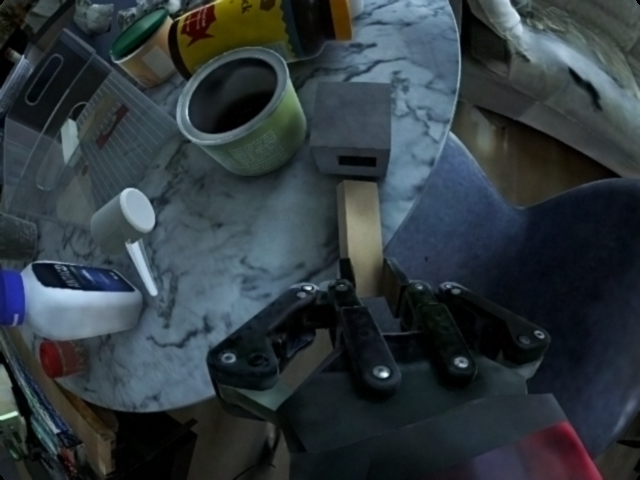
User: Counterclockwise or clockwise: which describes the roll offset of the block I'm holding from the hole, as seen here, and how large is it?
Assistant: Clockwise, 26°.
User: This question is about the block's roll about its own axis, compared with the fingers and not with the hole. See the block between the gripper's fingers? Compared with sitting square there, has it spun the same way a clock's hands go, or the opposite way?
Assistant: It has spun the same way as a clock's hands, by 15°.
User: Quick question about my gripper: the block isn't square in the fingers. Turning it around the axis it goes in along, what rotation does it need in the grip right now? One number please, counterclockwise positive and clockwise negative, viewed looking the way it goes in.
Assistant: 15°
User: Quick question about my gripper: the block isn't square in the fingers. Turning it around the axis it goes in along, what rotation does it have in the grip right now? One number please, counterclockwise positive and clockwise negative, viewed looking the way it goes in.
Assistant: -15°
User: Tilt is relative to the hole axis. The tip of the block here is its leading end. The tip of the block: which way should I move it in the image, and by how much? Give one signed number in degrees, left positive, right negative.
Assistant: -8°
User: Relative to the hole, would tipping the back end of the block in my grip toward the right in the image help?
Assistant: No
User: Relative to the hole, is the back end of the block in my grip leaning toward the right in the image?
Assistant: Yes
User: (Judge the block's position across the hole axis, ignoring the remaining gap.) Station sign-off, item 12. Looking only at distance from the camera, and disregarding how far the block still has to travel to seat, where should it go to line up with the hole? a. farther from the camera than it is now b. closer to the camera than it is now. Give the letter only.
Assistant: b
